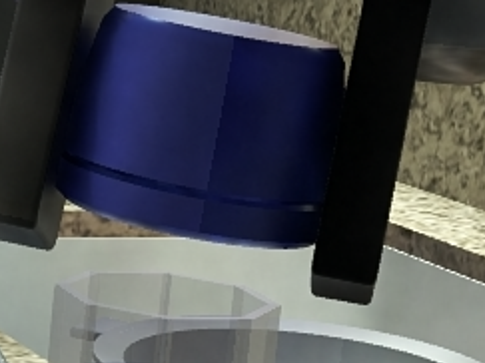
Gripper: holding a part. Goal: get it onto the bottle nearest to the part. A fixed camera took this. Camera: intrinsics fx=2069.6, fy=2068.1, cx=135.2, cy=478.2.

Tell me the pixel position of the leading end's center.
(189, 216)
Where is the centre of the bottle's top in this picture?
(168, 293)
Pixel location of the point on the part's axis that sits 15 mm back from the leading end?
(215, 84)
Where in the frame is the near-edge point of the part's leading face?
(188, 240)
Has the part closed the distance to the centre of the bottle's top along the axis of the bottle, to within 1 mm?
No
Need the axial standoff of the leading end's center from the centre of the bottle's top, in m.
0.0096
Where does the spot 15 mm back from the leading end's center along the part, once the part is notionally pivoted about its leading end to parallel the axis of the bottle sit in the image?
(203, 83)
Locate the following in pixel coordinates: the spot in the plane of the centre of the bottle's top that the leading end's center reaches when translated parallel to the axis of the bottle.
(181, 299)
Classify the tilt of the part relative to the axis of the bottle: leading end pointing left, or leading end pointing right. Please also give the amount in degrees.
5° left
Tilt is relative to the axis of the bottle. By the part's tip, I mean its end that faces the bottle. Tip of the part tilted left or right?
Left
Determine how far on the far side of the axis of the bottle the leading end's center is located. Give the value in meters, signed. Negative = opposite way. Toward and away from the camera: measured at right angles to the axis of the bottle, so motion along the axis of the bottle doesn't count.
-0.0025
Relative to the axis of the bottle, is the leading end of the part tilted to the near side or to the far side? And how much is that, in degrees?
1° to the near side
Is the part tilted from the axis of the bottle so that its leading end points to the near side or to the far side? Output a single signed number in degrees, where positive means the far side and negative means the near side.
-1
